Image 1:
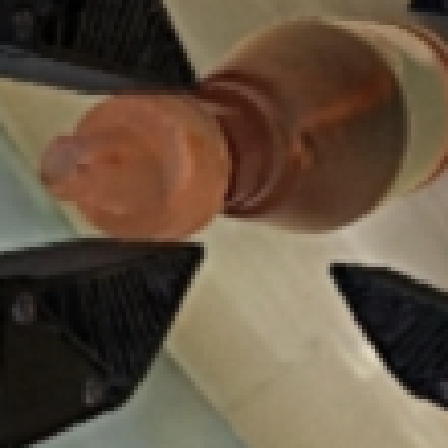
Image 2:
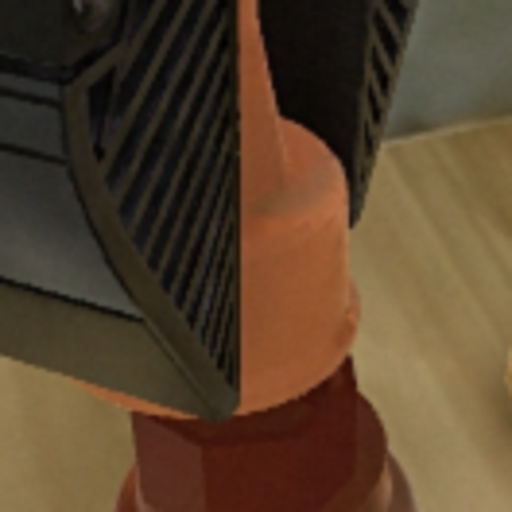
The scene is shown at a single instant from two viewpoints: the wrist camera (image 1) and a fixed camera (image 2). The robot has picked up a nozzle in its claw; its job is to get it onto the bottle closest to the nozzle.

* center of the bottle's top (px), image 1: (188, 162)
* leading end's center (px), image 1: (162, 166)
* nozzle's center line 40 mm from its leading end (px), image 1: (64, 167)
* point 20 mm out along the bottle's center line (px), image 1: (147, 173)
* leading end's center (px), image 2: (199, 319)
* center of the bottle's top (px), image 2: (238, 362)
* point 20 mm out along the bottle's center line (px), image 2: (229, 207)
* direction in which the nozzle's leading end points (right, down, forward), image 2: [0.03, 0.75, 0.66]
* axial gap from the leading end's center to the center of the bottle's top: 4.9 mm
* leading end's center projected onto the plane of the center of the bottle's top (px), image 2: (202, 354)
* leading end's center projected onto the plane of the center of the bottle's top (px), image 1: (171, 163)
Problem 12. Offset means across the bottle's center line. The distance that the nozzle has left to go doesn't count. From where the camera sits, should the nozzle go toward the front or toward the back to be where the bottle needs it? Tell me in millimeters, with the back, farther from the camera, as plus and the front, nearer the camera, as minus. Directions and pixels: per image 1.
-3.9 mm
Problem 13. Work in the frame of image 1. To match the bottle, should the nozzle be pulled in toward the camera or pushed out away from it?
Pulled in
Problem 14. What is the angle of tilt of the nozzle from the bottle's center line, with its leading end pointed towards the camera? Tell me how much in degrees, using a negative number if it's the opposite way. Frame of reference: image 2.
6
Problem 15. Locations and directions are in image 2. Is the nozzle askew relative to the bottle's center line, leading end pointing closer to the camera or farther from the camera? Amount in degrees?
closer, 6°
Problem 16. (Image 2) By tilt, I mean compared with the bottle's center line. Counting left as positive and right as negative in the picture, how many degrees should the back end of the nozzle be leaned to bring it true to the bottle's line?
3°
